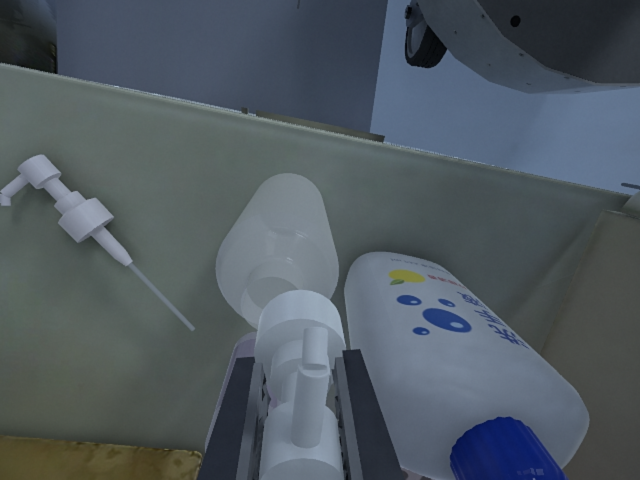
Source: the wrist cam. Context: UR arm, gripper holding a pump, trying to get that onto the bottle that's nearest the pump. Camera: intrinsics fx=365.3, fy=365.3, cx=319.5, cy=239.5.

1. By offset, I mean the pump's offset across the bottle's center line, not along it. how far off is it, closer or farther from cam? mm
farther, 5 mm

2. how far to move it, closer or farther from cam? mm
closer, 5 mm

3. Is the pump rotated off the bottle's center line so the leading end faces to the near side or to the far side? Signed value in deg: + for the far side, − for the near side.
-1

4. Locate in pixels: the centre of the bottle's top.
x=275, y=286

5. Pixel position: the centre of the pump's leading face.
x=300, y=325

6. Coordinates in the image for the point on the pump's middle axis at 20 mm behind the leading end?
x=301, y=368

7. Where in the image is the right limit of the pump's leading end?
x=340, y=327

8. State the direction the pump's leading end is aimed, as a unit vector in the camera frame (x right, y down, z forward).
[-0.06, -0.33, 0.94]

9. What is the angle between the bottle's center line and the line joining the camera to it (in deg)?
25

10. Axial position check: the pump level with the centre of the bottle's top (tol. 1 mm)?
no

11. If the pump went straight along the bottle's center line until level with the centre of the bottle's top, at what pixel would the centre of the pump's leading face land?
x=300, y=302

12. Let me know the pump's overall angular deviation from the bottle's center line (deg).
2
